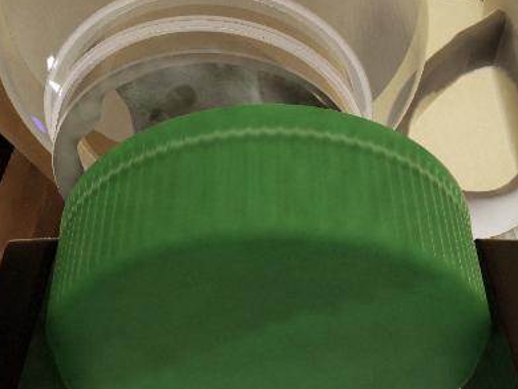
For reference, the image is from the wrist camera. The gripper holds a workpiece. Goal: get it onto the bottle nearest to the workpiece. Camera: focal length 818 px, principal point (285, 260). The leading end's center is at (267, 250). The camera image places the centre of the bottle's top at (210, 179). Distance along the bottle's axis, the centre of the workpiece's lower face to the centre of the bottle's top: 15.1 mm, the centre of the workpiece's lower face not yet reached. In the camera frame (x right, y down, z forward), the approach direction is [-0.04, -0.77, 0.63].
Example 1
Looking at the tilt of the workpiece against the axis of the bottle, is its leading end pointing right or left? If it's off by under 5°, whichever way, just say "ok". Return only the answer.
ok

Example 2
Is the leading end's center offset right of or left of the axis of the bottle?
right

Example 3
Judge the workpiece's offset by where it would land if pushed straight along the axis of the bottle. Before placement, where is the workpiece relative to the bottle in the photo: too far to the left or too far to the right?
It's too far to the right.

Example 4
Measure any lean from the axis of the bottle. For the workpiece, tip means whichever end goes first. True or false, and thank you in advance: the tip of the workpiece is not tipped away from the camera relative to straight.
True

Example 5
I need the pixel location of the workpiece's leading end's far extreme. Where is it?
(263, 349)

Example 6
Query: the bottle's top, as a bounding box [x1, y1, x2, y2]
[50, 51, 363, 274]

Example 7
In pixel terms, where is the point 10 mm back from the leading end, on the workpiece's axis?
(268, 308)

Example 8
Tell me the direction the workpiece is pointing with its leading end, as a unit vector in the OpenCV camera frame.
[-0.03, -0.81, 0.58]

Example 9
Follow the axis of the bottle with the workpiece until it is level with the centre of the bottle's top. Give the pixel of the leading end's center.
(264, 177)

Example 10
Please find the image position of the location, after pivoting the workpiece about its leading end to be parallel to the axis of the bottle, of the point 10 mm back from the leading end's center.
(269, 305)
